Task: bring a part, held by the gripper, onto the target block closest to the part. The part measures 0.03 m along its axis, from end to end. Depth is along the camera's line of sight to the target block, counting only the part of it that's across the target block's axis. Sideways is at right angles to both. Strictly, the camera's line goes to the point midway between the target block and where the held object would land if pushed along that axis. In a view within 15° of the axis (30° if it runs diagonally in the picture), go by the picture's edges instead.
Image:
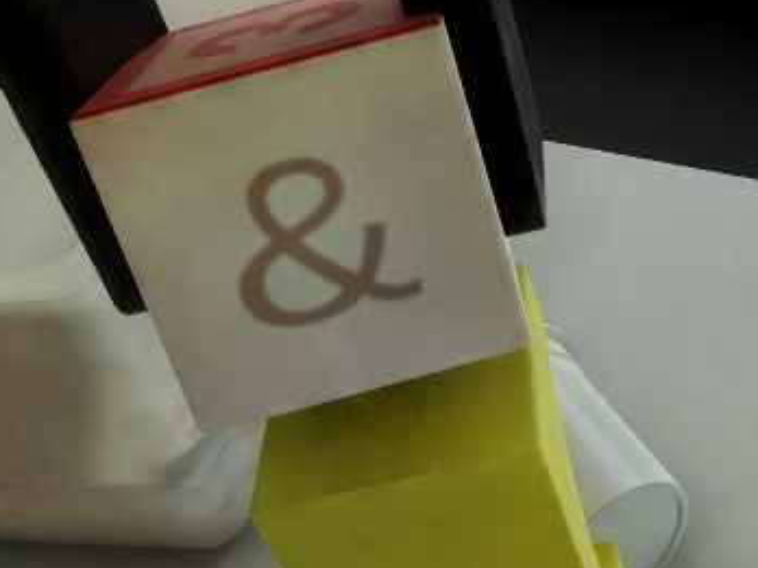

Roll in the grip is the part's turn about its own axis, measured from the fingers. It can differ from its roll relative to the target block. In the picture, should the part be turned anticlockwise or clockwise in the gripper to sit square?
clockwise
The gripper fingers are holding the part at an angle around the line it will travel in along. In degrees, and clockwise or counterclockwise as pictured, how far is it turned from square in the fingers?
7.6 degrees, counterclockwise
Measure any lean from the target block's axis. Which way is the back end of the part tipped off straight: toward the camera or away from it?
The back end is tipped away from the camera.
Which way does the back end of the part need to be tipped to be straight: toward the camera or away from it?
The back end needs to be tipped toward the camera.
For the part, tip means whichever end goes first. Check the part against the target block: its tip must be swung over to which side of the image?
Right
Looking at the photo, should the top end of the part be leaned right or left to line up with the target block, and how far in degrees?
Left, 4.4°
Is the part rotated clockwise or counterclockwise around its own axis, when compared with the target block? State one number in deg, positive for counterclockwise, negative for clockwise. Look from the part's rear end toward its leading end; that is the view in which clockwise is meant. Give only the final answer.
6.0
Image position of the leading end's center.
[372, 317]
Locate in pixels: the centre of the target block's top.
[398, 375]
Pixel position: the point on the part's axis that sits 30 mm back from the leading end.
[275, 29]
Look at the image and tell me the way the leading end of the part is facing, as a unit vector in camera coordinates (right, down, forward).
[0.23, 0.90, 0.37]
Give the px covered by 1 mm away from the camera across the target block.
6.2
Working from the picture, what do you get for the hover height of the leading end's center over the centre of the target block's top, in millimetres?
8.0 mm
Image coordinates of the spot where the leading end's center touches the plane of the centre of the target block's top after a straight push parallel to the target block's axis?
[397, 373]
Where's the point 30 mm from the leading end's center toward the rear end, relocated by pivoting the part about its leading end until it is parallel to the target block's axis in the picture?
[258, 56]
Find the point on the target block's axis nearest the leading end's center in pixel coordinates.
[373, 318]
